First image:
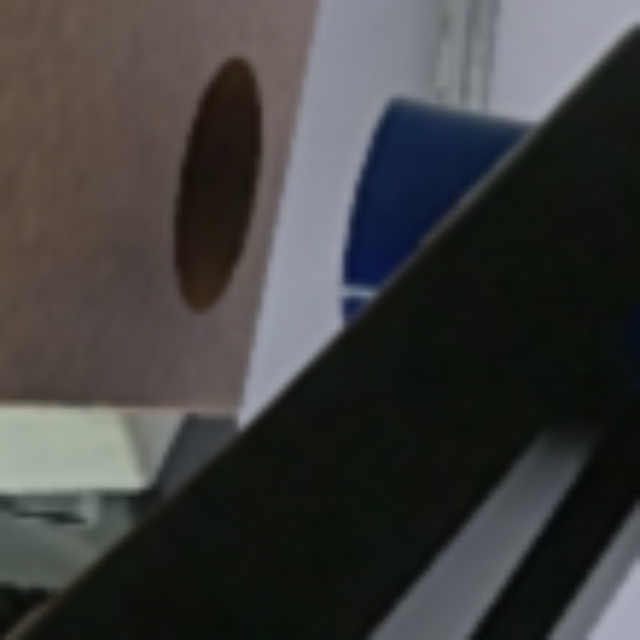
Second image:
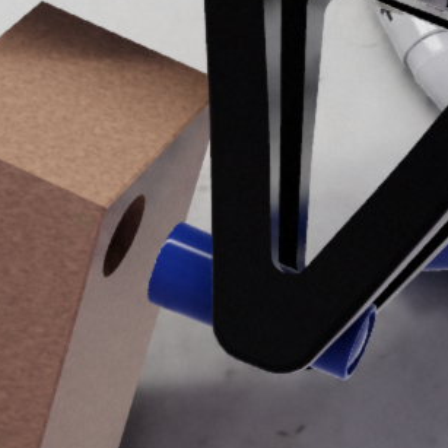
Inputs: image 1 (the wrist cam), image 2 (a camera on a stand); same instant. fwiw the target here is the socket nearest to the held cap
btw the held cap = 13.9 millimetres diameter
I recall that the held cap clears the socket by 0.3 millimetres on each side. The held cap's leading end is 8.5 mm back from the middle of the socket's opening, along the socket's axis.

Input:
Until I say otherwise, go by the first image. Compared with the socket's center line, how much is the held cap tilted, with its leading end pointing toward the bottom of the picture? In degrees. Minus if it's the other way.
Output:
-3

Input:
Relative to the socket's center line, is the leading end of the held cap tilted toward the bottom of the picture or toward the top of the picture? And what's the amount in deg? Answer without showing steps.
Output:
up, 3 degrees

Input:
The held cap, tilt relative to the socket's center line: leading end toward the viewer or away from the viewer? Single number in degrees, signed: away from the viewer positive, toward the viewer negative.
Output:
0

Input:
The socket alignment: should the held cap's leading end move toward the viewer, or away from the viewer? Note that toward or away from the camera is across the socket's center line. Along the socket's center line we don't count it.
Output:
toward
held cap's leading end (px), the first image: x=375, y=213
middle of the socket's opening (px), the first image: x=221, y=184
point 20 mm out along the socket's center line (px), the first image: x=574, y=236
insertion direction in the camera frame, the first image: [-0.99, -0.14, 0.05]
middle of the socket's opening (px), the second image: x=124, y=235
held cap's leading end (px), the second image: x=166, y=262
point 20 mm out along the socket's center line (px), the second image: x=235, y=287
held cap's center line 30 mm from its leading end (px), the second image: x=337, y=333
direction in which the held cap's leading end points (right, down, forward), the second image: [-0.90, -0.36, 0.24]
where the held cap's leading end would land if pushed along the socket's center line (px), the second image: x=119, y=240
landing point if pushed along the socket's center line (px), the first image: x=230, y=192

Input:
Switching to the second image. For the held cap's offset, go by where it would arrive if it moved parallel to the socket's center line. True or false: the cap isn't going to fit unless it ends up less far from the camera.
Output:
False

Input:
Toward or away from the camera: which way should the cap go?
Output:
Away from the camera

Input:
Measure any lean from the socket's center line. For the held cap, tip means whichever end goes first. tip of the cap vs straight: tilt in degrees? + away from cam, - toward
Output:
+2°

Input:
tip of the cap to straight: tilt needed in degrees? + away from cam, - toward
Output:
-2°
